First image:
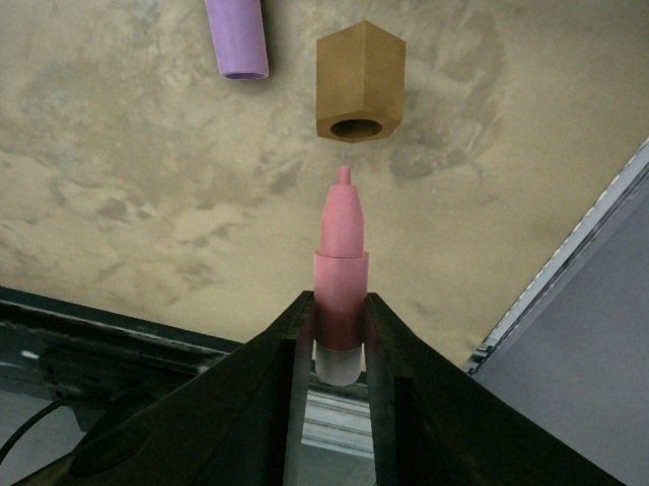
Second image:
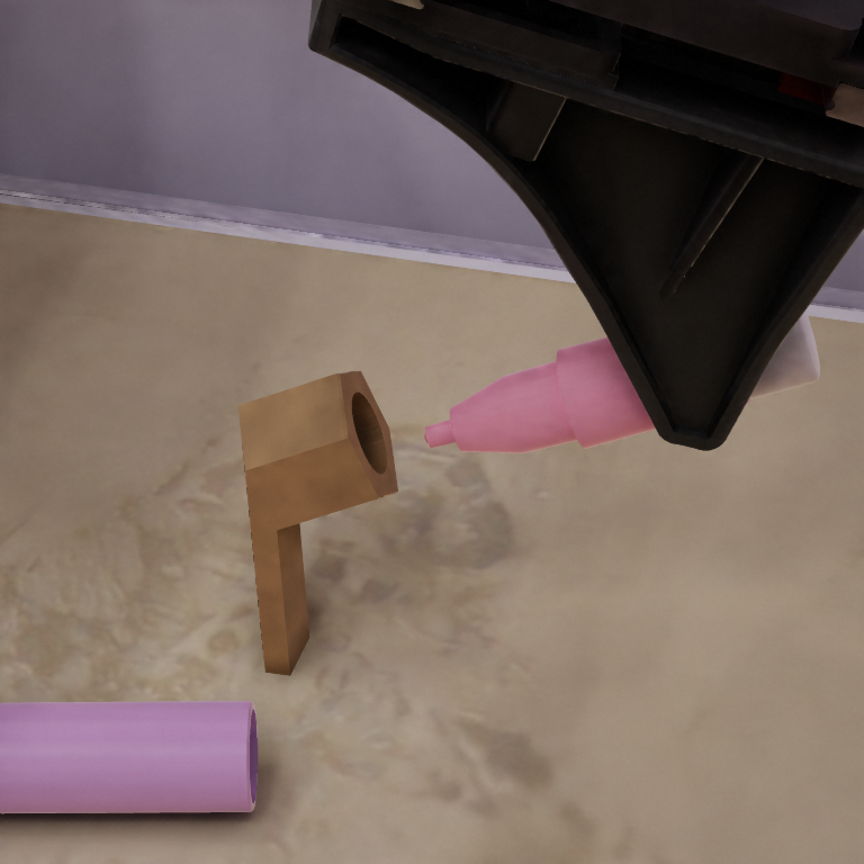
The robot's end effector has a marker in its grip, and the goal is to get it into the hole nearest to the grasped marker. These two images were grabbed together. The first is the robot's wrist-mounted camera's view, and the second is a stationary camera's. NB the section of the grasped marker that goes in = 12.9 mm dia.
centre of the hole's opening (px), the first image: (355, 129)
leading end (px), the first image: (344, 165)
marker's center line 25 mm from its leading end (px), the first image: (342, 236)
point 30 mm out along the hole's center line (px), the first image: (353, 220)
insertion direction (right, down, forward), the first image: [0.02, -1.00, -0.10]
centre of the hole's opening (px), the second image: (369, 433)
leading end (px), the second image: (424, 438)
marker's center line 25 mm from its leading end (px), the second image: (543, 406)
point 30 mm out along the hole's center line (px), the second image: (508, 388)
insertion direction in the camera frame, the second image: [-0.92, 0.29, 0.26]
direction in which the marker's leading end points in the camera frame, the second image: [-0.94, 0.25, 0.24]
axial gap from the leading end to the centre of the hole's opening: 0.0108 m
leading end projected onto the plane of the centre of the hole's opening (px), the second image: (374, 454)
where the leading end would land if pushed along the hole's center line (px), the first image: (345, 132)
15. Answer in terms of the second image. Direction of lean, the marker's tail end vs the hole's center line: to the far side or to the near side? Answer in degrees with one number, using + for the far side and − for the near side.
1
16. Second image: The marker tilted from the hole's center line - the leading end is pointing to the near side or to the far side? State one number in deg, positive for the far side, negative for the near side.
-1
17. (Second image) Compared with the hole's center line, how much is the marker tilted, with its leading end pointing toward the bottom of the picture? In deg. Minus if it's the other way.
-3
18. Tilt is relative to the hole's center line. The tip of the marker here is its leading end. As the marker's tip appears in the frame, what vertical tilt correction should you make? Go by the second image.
Tip tilted down
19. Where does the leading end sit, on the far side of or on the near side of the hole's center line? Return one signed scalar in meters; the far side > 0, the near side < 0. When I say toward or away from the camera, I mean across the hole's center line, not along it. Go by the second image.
-0.0013
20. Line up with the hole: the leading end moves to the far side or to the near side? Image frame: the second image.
far side
